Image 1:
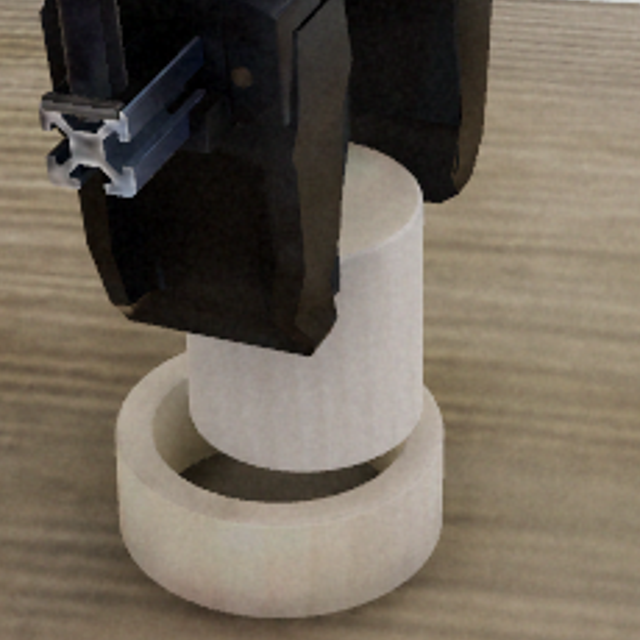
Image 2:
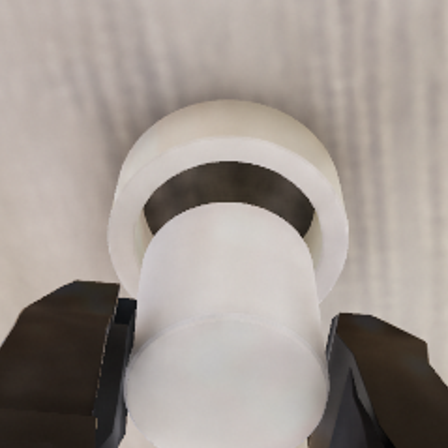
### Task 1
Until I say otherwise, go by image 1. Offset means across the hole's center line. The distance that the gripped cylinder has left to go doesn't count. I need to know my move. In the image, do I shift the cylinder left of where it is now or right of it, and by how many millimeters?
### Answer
Left of it, 3.3 mm
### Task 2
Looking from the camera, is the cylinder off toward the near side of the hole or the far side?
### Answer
Near side
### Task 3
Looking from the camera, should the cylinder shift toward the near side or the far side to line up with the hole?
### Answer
Far side
